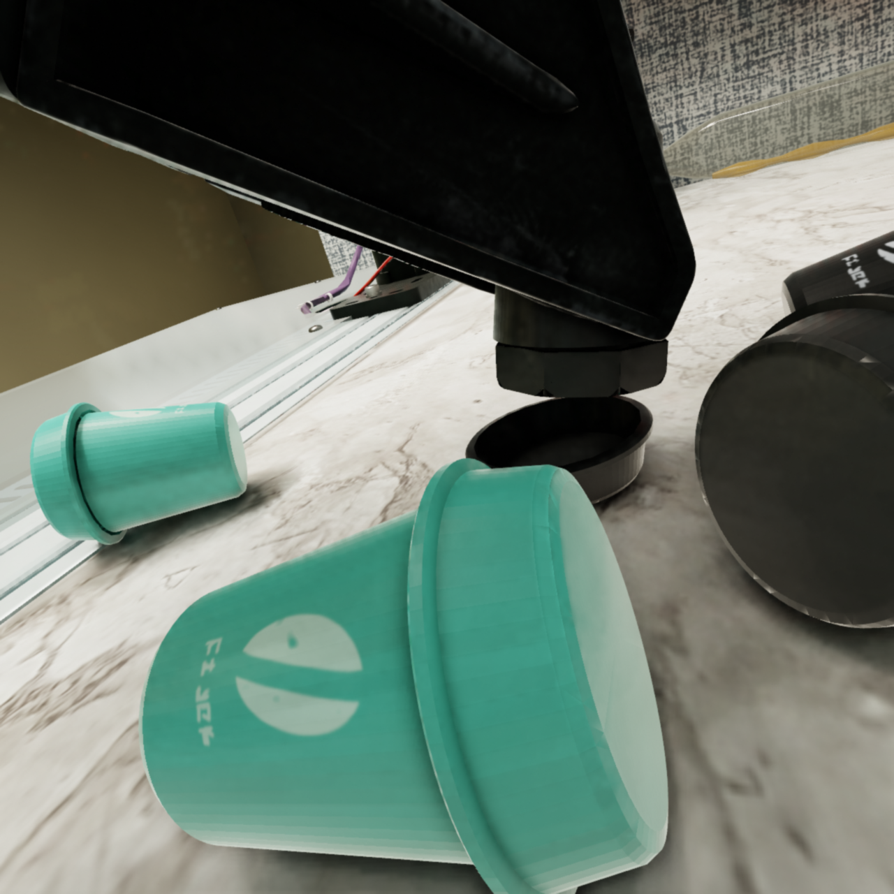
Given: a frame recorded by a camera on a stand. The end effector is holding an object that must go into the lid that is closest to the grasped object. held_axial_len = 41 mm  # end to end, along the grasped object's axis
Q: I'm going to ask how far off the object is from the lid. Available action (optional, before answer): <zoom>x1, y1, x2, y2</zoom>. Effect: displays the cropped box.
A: <zoom>390, 230, 780, 620</zoom>
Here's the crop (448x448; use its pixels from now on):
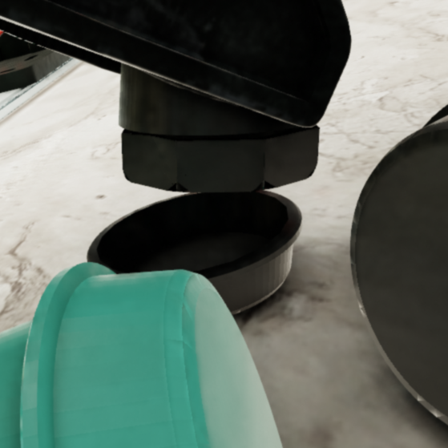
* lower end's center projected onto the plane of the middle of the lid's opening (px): [227, 223]
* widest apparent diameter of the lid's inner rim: 193 px
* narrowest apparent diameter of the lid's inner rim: 75 px
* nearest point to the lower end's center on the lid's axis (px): [177, 176]
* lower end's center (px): [216, 169]
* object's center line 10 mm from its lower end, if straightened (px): [204, 110]

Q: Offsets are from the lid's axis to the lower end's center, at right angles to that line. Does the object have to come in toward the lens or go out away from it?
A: out

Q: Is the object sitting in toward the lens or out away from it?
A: in

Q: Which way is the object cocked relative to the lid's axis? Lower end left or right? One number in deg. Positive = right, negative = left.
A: -11

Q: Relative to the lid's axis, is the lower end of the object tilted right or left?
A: left
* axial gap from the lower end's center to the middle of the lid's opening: 9.7 mm

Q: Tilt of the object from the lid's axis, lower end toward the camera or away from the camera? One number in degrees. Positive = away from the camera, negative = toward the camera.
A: -6

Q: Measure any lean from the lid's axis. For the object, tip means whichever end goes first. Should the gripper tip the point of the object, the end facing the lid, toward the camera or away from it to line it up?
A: Away from it
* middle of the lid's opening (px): [189, 229]
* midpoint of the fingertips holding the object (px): [294, 18]
